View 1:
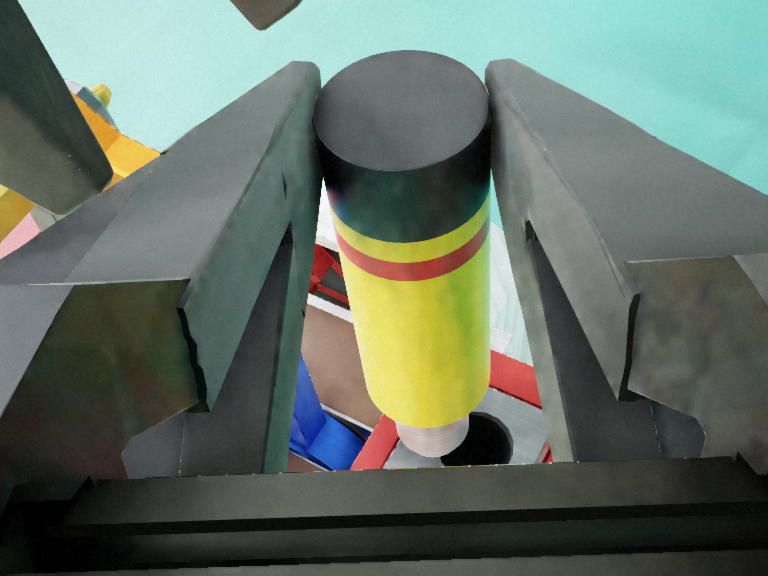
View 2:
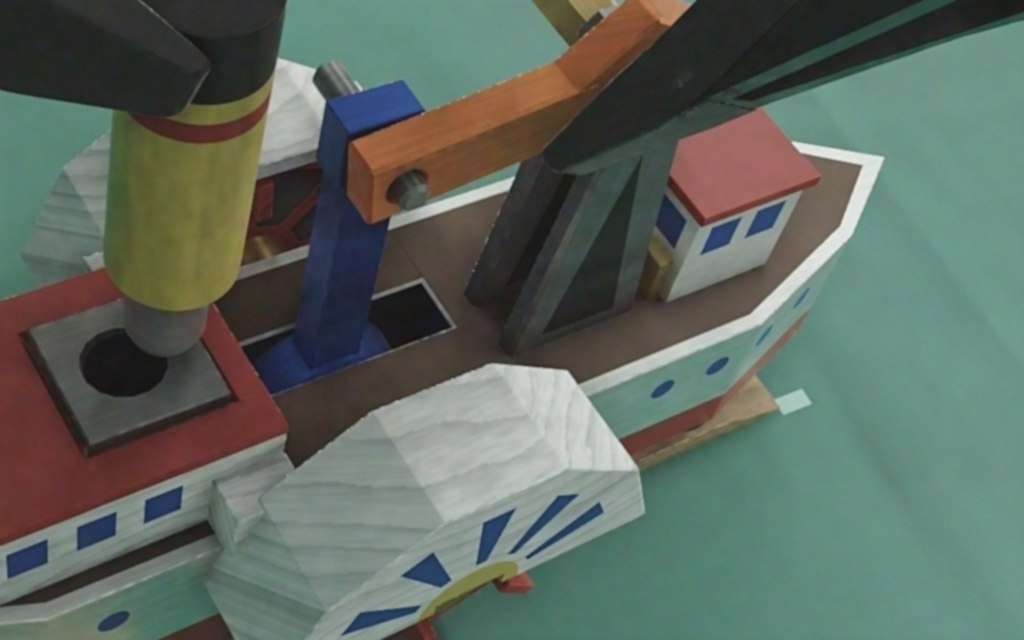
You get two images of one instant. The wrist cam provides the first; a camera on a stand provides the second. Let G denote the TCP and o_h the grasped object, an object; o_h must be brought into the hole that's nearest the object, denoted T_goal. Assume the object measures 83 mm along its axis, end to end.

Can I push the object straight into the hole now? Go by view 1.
No. Swing the object's top 3° toward the viewer, pivoting on its leading end. Shift the object 8 mm to the right and 3 mm toward the viewer. Then slide it straight in.
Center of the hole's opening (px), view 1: (475, 445)
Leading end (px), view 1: (433, 430)
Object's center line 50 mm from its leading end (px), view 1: (417, 272)
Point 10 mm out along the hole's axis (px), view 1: (473, 422)
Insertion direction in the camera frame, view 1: [0.11, 0.56, 0.82]
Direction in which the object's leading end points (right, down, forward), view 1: [0.09, 0.60, 0.79]
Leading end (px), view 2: (163, 328)
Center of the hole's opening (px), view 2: (123, 362)
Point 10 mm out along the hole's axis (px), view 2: (125, 326)
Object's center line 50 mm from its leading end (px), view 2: (186, 139)
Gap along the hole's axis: 3 mm
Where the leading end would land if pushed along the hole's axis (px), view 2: (162, 338)
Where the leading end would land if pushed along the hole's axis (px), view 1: (434, 436)
